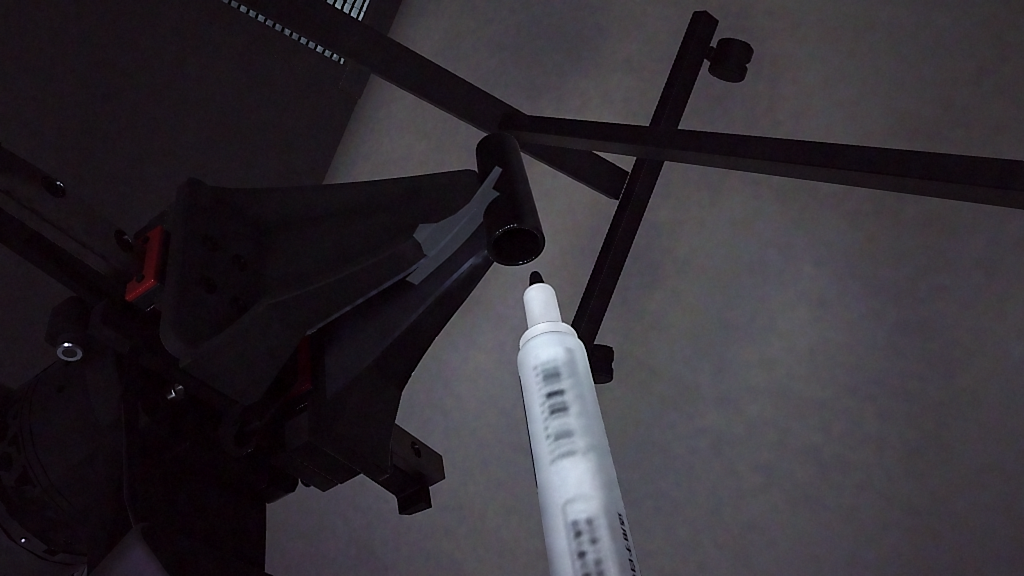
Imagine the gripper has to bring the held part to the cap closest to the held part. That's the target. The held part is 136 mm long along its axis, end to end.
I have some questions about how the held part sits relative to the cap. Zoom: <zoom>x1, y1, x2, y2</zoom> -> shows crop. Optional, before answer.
<zoom>390, 190, 590, 390</zoom>
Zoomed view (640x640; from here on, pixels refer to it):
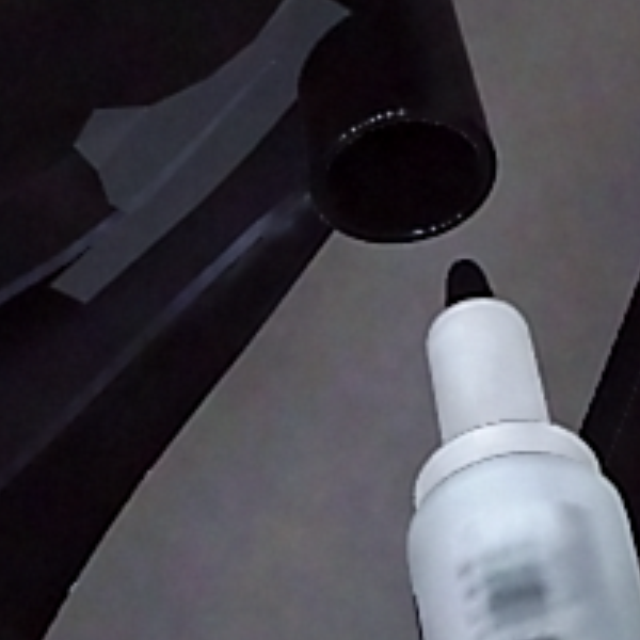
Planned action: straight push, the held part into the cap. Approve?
No. Swing the held part's back end 5° farther from the camera, pivoting on its leading end. Move the held part 3 mm left and 3 mm closer to the camera. Then guide it straight in.
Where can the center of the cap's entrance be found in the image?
(404, 180)
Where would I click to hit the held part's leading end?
(462, 264)
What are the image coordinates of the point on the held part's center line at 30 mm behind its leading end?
(523, 565)
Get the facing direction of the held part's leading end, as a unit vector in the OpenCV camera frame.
[-0.12, -0.68, 0.73]
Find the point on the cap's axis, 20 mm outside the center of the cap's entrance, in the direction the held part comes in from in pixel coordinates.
(445, 381)
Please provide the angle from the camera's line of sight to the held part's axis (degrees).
43°
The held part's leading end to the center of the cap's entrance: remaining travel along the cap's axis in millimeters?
7 mm
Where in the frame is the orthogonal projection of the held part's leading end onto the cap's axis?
(418, 249)
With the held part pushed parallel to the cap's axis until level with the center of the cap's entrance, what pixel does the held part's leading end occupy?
(447, 195)
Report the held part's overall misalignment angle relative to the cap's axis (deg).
5°
